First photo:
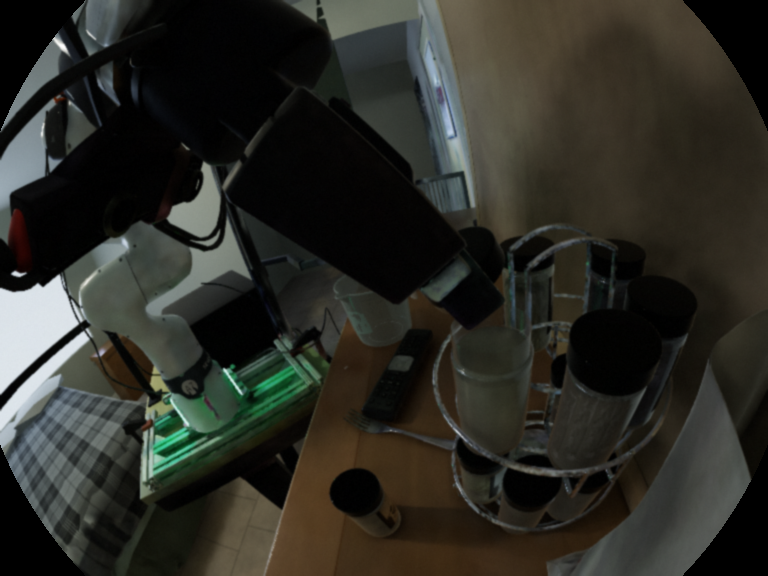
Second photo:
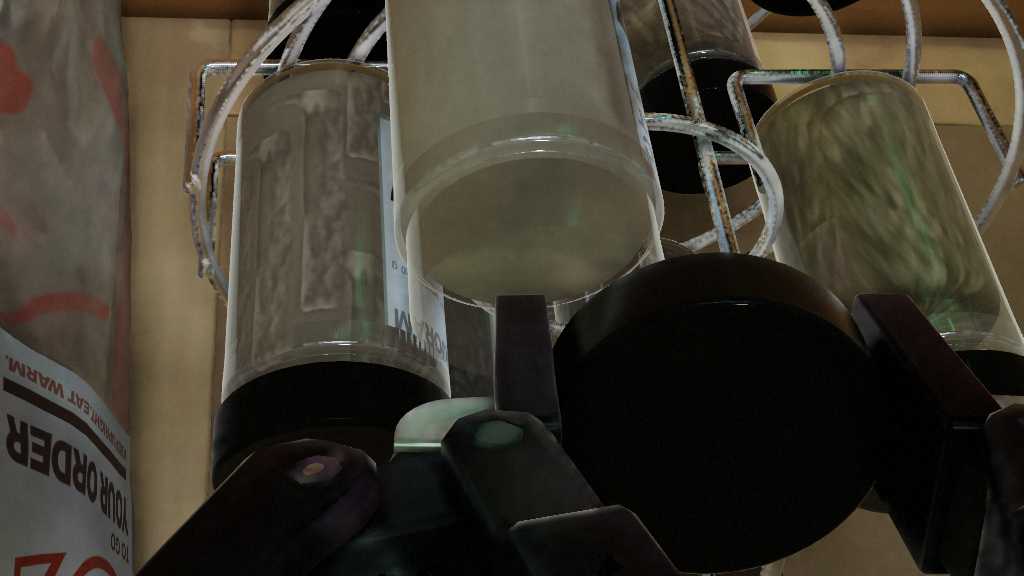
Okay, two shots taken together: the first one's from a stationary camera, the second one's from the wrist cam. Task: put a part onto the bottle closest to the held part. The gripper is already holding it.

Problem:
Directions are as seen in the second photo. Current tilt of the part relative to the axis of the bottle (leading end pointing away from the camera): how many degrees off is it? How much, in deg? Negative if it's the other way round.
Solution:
+24

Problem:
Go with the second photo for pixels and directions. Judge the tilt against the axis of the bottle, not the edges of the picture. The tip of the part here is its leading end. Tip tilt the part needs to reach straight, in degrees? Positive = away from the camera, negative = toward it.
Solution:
-24°

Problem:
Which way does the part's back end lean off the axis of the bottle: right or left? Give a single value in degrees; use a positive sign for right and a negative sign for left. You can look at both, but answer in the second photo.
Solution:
-1

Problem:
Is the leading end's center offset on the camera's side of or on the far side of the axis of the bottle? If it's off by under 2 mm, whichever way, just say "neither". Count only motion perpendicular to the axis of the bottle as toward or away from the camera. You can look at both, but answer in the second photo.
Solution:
neither

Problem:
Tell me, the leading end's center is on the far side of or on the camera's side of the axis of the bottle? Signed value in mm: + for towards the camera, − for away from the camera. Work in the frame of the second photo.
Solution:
+1.4
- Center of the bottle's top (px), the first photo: [491, 347]
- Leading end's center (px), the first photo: [464, 273]
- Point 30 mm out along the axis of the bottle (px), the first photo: [488, 296]
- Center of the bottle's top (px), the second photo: [531, 237]
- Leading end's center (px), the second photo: [704, 393]
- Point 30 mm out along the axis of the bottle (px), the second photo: [554, 399]
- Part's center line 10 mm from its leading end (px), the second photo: [714, 438]
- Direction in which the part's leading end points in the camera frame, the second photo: [0.00, -0.51, 0.86]
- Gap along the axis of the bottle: 34.0 mm
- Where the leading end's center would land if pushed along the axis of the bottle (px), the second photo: [662, 207]
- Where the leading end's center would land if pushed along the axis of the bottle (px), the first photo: [471, 328]
